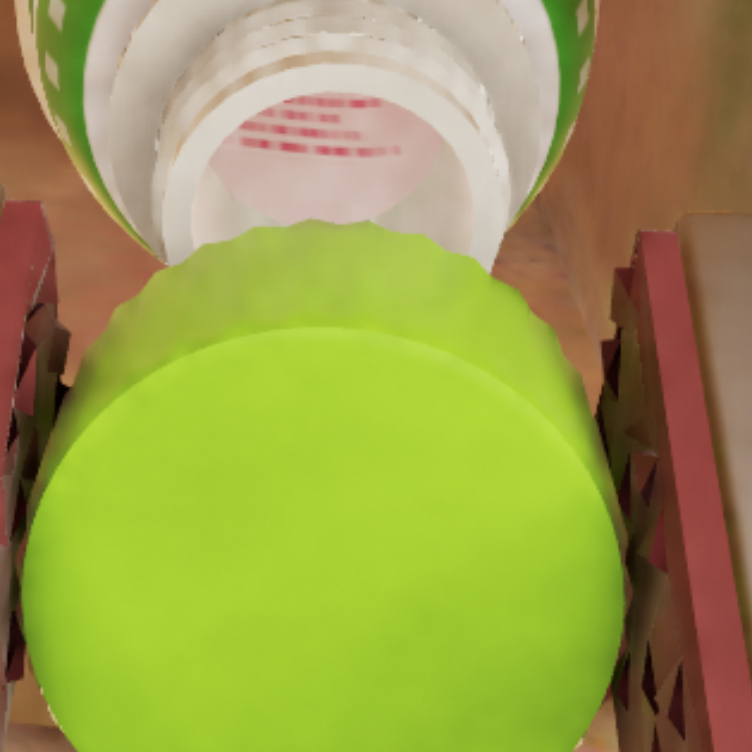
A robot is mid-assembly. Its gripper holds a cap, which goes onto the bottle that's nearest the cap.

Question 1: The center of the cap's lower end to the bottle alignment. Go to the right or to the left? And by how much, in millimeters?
2 mm right
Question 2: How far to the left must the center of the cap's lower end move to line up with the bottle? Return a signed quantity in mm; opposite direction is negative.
-2
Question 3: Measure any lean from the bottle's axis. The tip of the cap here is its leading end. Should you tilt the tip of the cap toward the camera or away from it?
toward
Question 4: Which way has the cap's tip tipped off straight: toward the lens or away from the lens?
Away from the lens, by 12°.
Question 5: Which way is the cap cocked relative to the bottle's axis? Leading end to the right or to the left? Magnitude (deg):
2° right
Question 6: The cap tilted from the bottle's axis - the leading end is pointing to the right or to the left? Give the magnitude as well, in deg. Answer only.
2° right
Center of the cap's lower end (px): (326, 484)
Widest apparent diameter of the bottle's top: 344 px
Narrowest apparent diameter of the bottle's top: 302 px
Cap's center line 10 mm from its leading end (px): (323, 559)
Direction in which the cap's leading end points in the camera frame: [0.04, -0.35, 0.94]
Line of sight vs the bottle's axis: 27°
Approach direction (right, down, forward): [-0.02, -0.54, 0.84]
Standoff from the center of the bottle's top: 32 mm
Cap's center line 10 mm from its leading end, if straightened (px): (333, 594)
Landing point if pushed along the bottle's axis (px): (308, 224)
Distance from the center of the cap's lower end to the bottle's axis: 2 mm
